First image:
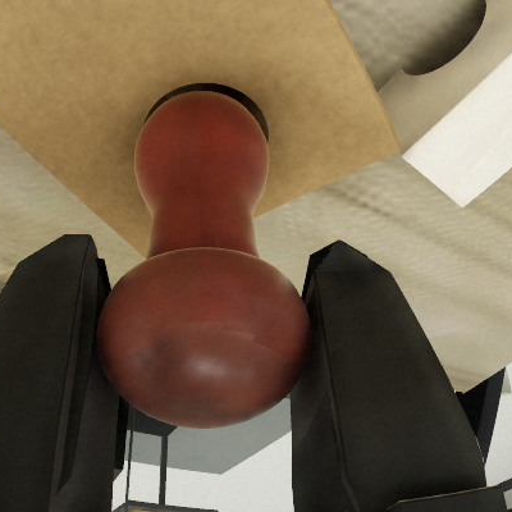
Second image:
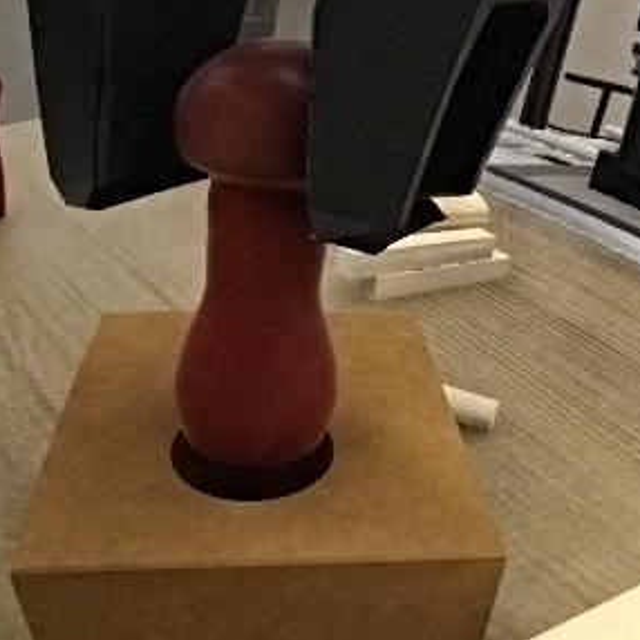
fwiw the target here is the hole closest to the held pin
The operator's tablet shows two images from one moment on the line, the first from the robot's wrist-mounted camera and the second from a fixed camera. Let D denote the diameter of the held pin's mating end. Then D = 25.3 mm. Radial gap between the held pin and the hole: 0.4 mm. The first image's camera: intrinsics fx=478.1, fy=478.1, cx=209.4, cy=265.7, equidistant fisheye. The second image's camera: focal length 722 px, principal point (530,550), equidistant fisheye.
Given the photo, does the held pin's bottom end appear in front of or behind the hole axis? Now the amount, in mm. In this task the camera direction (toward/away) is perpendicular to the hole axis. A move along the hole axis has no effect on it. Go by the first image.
In front, 1.7 mm
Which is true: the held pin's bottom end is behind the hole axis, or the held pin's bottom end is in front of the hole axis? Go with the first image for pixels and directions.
In front
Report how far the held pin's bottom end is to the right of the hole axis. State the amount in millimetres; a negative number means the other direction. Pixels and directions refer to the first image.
-0.8
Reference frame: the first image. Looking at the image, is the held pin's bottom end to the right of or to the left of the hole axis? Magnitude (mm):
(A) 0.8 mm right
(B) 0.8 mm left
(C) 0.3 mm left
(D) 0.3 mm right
B
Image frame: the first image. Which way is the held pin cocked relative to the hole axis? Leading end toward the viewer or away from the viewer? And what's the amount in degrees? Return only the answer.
Away, 1°
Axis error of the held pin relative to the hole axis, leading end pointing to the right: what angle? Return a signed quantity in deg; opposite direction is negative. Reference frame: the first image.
-1
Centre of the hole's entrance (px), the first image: (205,138)
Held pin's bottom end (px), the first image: (201,140)
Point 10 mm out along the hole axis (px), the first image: (205,167)
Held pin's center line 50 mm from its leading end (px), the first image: (204,359)
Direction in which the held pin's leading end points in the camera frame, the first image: [-0.02, -0.74, 0.67]
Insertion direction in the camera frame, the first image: [0.00, -0.75, 0.66]
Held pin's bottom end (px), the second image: (254,424)
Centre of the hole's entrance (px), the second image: (252,447)
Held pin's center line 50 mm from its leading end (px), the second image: (285,98)
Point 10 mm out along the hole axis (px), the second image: (252,393)
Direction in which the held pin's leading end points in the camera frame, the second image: [-0.26, 0.72, 0.64]
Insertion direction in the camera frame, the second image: [-0.23, 0.72, 0.65]
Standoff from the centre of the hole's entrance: 3.1 mm
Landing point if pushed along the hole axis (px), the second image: (254,440)
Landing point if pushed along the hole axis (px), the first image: (201,131)
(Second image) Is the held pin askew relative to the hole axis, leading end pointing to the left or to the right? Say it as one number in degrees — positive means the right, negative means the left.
-1
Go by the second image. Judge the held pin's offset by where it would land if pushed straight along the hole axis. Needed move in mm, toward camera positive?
1.9 mm
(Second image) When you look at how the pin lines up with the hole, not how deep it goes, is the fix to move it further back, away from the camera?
No
